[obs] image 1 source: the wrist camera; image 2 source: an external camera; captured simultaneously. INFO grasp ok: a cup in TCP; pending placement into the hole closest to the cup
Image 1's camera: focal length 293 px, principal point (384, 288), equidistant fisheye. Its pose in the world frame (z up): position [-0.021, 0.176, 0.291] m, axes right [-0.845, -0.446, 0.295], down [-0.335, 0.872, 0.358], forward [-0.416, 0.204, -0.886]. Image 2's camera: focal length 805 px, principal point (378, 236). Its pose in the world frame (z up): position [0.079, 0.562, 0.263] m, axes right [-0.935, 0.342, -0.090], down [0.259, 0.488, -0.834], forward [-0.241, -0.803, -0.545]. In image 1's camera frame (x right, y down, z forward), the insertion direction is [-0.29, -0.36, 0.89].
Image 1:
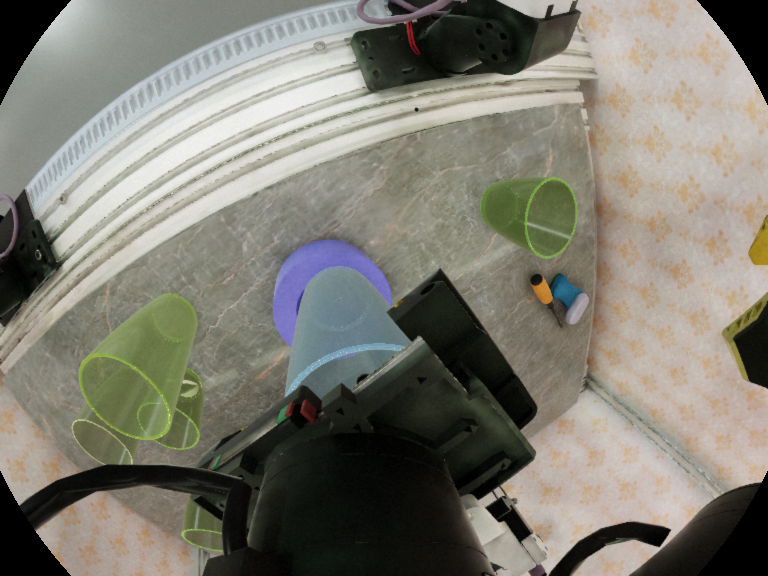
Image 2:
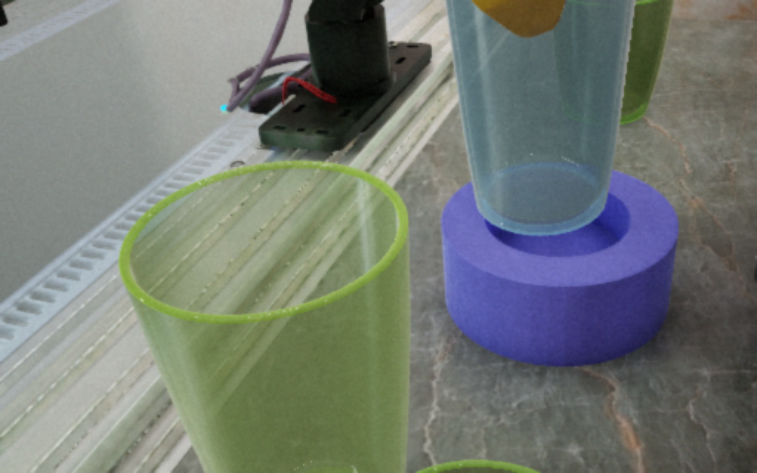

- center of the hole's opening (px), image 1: (334, 310)
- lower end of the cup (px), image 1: (338, 299)
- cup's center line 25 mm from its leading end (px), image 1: (341, 312)
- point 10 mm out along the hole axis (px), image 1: (335, 315)
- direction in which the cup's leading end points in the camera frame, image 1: [-0.24, -0.37, 0.90]
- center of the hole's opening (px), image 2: (556, 216)
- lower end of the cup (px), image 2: (540, 199)
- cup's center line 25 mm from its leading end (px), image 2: (539, 156)
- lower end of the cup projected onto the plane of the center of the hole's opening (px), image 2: (540, 205)
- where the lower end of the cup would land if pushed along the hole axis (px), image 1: (337, 298)

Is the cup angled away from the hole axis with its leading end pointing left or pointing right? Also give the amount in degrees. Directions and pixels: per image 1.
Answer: 3° right

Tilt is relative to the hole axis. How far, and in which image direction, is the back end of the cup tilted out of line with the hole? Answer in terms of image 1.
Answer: 3° to the left

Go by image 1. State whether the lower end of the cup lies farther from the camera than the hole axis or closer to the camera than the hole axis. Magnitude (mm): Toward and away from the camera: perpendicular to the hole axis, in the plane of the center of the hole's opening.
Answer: 10.7 mm closer

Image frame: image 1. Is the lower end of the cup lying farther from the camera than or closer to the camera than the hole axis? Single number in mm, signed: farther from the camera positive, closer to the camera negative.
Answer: -10.7

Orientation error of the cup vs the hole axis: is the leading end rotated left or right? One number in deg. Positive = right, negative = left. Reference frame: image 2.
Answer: +1

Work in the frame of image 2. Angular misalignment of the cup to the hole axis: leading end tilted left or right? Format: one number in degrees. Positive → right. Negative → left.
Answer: +1
